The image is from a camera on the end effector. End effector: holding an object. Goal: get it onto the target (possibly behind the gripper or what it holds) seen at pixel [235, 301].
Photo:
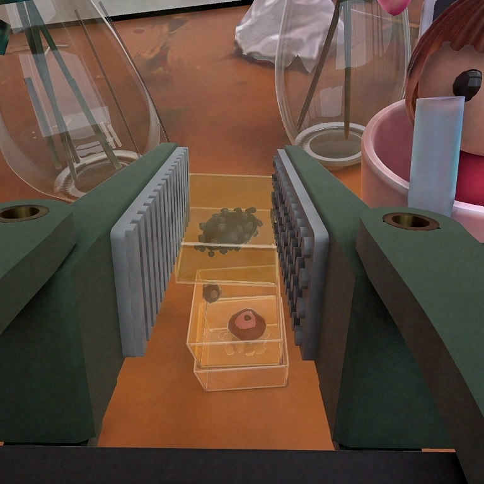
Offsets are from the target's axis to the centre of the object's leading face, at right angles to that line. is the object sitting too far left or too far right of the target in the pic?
too far right
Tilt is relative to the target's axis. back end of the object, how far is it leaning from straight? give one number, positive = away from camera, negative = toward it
-6°
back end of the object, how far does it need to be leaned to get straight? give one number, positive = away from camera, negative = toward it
+6°
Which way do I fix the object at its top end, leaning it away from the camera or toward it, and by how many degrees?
Away from the camera, 6°
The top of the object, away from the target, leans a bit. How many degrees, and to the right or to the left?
6° to the right
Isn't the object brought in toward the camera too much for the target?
No
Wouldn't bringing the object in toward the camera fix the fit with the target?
Yes
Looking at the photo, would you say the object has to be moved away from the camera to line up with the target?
No
